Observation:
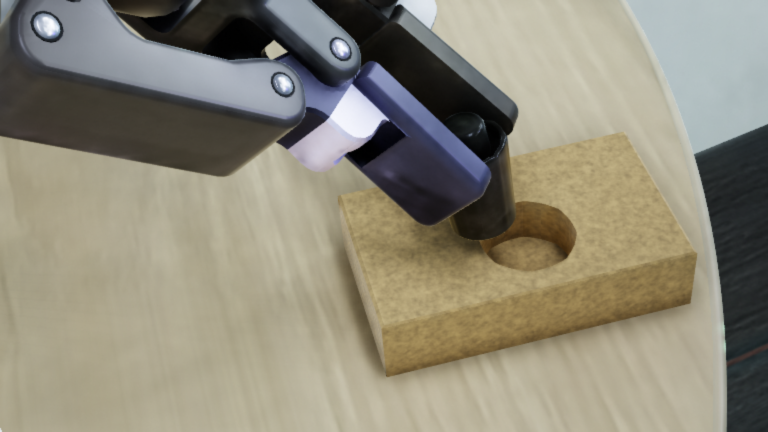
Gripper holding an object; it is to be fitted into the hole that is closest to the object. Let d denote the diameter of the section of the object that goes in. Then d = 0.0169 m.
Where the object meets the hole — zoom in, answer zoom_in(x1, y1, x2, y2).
zoom_in(330, 0, 610, 280)
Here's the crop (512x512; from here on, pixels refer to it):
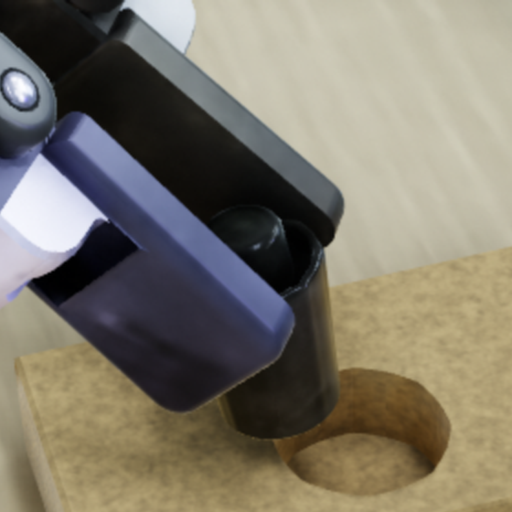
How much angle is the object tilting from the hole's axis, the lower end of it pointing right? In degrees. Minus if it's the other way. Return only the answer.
9
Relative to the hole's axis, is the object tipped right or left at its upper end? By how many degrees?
left, 9°
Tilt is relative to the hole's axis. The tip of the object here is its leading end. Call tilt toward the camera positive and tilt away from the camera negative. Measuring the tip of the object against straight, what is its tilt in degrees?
+2°
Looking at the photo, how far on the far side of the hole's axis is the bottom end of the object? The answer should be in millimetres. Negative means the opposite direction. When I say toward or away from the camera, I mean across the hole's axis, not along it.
0.9
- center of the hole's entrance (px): [361, 430]
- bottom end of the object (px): [280, 398]
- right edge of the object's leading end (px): [341, 390]
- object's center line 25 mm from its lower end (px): [245, 250]
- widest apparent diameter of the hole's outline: 180 px
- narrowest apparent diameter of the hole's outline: 126 px
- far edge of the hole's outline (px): [359, 367]
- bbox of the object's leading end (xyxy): [220, 356, 341, 441]
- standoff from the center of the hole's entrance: 5.1 mm
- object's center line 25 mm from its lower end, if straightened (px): [276, 251]
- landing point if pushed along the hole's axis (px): [281, 425]
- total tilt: 9°
